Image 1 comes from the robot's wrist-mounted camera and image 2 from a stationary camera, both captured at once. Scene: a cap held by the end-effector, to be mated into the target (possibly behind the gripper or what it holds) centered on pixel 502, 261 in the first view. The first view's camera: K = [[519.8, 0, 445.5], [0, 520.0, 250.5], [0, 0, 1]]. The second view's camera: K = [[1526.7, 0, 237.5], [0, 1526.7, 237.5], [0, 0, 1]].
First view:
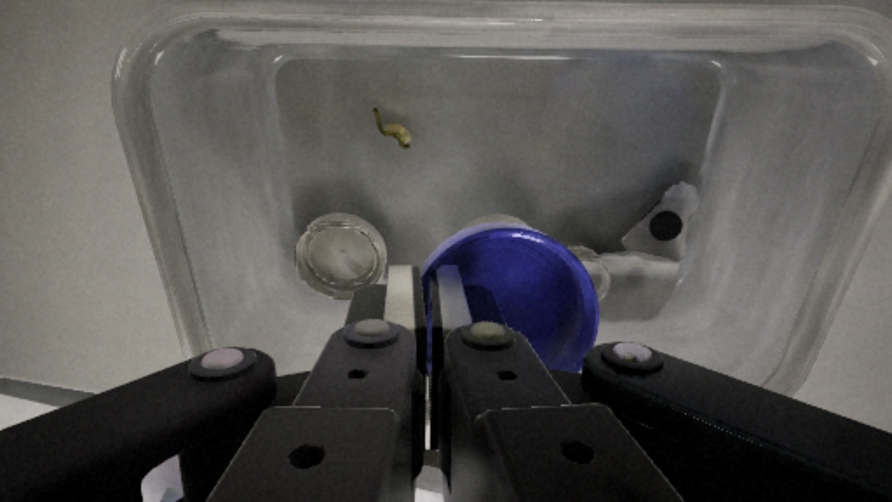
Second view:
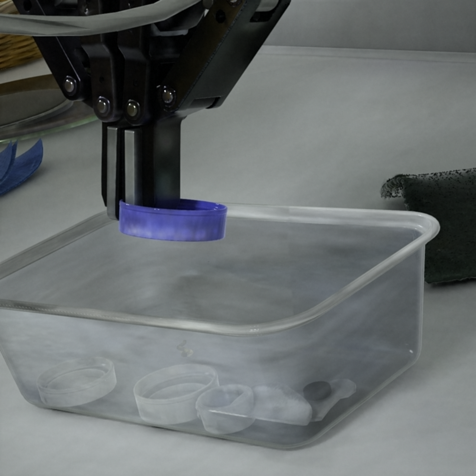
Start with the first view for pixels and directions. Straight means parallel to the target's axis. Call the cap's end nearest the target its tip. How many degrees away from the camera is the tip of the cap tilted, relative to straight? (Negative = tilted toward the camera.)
16°
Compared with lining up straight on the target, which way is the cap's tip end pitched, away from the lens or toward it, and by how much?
Away from the lens, 16°
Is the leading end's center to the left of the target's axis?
yes
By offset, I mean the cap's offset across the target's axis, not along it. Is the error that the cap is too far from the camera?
Yes
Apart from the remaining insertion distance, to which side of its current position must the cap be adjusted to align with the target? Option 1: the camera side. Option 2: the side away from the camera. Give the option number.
1
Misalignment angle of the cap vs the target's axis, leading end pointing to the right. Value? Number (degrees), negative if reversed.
-8
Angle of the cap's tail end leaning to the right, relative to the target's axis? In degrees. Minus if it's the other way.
+8
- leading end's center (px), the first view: (496, 306)
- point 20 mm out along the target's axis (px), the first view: (510, 308)
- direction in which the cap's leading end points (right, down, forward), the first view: [-0.07, -0.19, 0.98]
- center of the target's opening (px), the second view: (191, 254)
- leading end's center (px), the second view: (171, 233)
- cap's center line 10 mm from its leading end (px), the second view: (173, 207)
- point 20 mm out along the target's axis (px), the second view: (180, 204)
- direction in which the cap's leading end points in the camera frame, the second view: [-0.07, 0.99, 0.13]
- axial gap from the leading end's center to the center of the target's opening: 10 mm
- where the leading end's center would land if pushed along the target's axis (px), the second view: (177, 260)
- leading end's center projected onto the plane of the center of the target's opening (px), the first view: (493, 282)
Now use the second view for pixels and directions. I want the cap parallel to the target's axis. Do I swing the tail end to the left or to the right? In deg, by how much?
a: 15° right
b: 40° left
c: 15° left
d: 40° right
c
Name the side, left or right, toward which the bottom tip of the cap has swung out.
left
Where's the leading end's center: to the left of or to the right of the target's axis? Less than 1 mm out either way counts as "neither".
left
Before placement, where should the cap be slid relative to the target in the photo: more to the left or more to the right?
It should be slid more to the right.
